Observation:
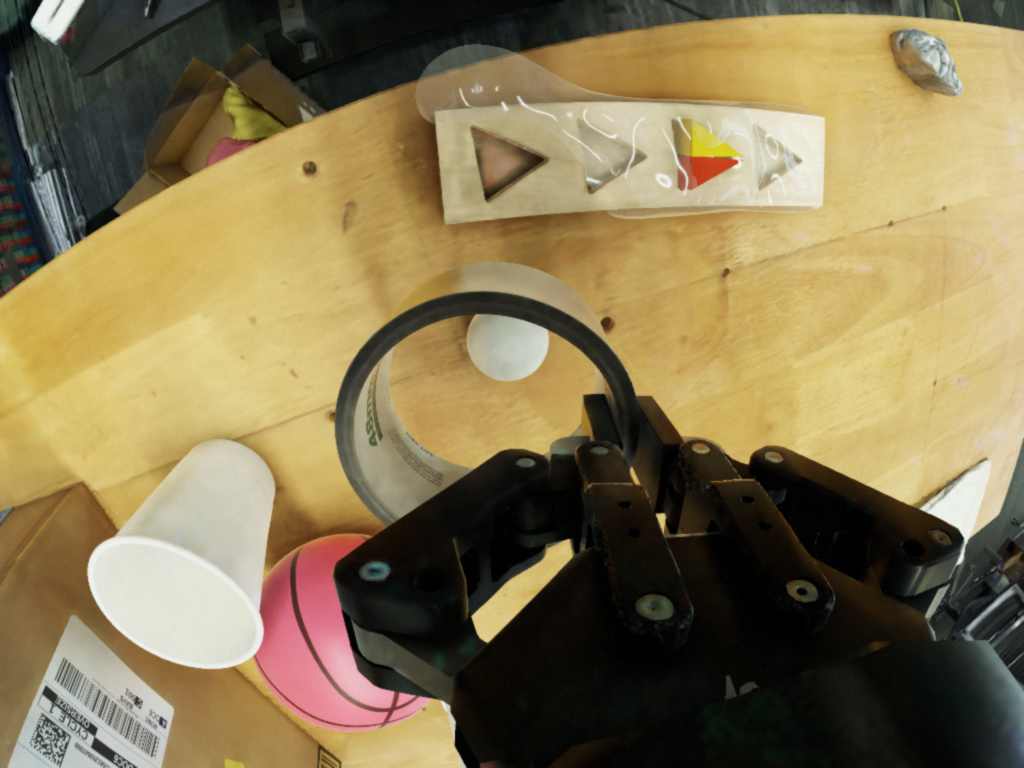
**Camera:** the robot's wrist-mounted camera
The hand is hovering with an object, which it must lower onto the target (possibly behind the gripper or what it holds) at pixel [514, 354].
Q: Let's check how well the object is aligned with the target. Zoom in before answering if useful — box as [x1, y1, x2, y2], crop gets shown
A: [330, 210, 750, 630]
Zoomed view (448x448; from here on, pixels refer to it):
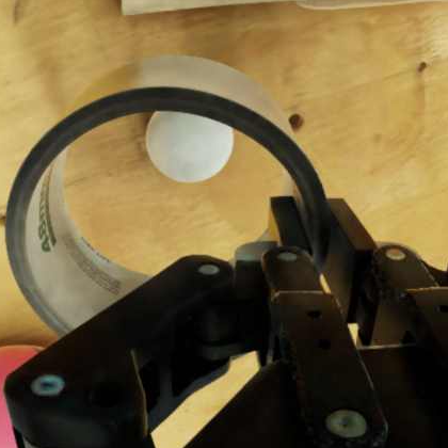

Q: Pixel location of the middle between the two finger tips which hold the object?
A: (305, 224)

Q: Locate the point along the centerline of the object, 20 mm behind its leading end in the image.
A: (166, 204)

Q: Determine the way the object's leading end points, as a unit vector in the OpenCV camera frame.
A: [0.02, -0.38, 0.92]

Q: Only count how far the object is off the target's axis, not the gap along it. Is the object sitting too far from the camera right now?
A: No

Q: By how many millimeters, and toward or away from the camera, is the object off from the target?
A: 11.5 mm toward the camera.

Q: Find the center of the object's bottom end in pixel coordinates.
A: (170, 181)

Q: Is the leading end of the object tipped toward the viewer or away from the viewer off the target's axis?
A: away

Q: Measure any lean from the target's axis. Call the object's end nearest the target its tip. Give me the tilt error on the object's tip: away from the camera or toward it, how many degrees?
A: Away from the camera, 6°

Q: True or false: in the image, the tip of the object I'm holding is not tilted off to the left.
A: True

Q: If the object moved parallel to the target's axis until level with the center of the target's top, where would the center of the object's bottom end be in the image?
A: (158, 141)

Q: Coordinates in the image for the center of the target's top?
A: (196, 154)

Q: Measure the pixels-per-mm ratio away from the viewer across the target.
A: 2.2
